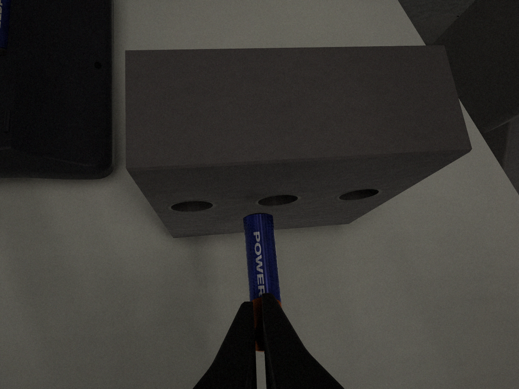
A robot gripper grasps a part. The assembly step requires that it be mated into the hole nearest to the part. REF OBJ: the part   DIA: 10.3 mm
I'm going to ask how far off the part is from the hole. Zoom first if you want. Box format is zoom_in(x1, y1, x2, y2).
zoom_in(180, 170, 350, 340)
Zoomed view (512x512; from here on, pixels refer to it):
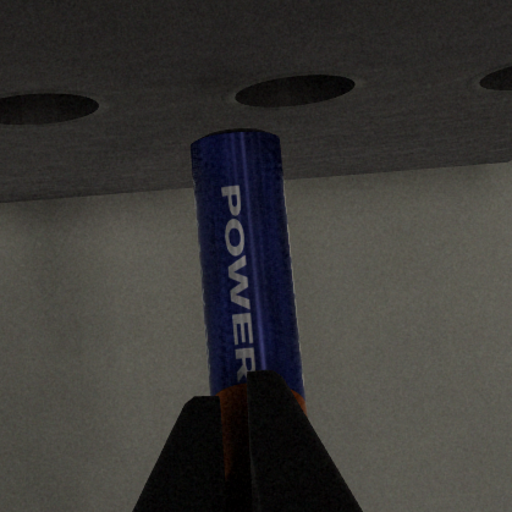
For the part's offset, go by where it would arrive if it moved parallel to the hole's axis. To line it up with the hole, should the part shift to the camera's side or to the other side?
the other side
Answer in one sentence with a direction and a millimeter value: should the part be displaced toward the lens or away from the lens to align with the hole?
It should be displaced 7.4 mm away from the lens.
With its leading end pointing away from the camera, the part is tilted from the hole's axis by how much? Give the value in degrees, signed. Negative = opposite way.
0.6
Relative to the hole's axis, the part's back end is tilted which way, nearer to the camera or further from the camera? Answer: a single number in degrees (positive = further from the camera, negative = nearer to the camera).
-0.6
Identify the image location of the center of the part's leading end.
(234, 135)
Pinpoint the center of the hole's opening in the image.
(294, 91)
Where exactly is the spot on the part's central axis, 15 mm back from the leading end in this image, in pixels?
(246, 267)
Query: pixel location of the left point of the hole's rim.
(234, 98)
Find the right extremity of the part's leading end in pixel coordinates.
(279, 131)
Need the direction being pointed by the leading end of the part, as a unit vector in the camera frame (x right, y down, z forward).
[-0.09, -0.96, 0.27]
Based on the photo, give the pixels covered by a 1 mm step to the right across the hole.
8.2
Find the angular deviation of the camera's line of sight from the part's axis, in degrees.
77.2
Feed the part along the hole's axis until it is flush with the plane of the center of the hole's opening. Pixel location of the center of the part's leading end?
(229, 83)
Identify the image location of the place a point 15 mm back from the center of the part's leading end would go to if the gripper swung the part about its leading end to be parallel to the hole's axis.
(247, 267)
